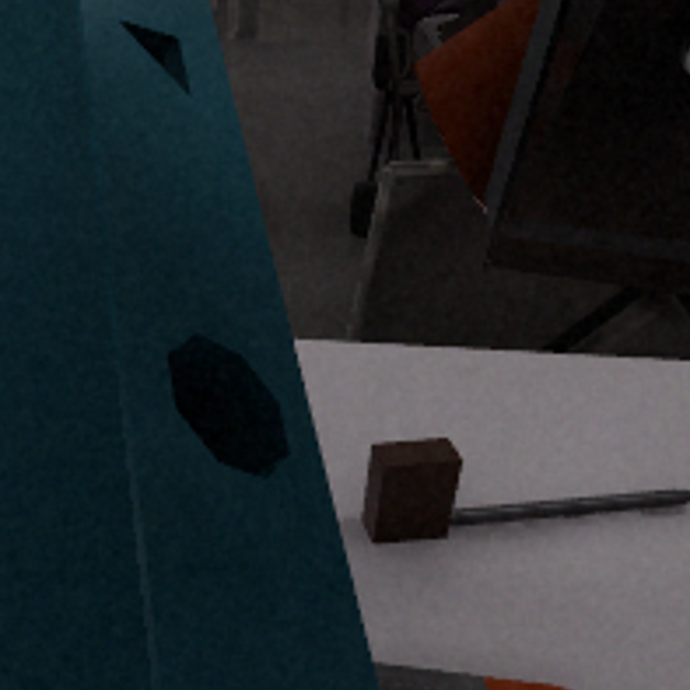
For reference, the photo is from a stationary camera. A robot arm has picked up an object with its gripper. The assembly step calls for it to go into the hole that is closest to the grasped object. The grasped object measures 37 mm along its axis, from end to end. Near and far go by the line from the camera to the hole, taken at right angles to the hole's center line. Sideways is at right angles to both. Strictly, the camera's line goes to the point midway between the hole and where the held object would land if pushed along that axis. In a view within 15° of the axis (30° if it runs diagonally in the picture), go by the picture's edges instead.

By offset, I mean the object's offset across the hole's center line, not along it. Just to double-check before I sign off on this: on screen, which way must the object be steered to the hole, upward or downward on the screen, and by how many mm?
Downward, 5 mm
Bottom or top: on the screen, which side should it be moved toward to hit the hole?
bottom
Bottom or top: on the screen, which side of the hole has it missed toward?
top
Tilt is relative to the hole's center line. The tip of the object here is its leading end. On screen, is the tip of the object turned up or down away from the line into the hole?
up
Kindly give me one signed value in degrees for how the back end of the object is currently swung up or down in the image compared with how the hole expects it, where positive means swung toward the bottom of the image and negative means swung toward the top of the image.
+9°
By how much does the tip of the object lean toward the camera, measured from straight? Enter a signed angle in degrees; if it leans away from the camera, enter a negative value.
5°
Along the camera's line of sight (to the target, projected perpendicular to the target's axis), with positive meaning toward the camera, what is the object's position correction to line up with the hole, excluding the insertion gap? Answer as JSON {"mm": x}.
{"mm": -2}
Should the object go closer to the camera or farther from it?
Farther
